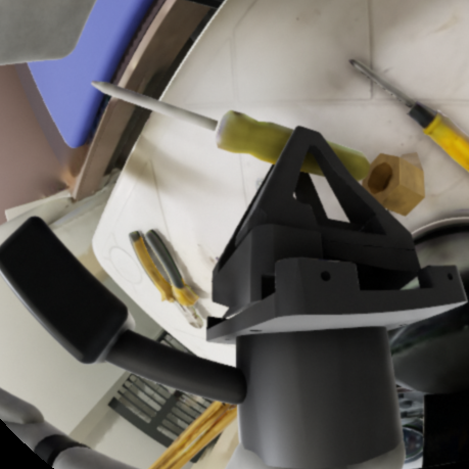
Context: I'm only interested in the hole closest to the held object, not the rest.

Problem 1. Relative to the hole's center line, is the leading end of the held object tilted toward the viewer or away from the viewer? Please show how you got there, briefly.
Leading end at [364, 169]
50 mm back along its center line: [289, 147]
If it were straight, that would be at [297, 134]
The difference has a component of 2.5 px away from the viewer
At about 0.75 px/mm, that's 2.5 / 0.75 = 3.3 mm
Its tail end leans asin(3.3 / 50) = 4° that way, so its leading end points toward the viewer
So: Toward

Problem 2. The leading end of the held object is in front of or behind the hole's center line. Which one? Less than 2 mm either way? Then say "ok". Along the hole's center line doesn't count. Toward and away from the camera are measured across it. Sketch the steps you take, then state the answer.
Leading end at [364, 169], hole at [379, 177]
Gap along the axis ≈ 14.3 mm
Pushed straight in, it lands at [379, 177]
Its miss has a component of 0.0 px away from the viewer
Scale that way ≈ 1.03 px/mm
Offset = 0.0 / 1.03 = 0.0 mm
So: ok

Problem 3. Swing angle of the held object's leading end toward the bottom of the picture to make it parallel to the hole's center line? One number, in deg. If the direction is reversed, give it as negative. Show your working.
Leading end at [364, 169]
50 mm back along its center line: [289, 147]
If it were straight, that would be at [297, 134]
The difference has a component of 15.3 px toward the bottom of the picture
At about 1.89 px/mm, that's 15.3 / 1.89 = 8.1 mm
Its tail end leans asin(8.1 / 50) = 9° that way, so its leading end points toward the top of the picture
So: +9
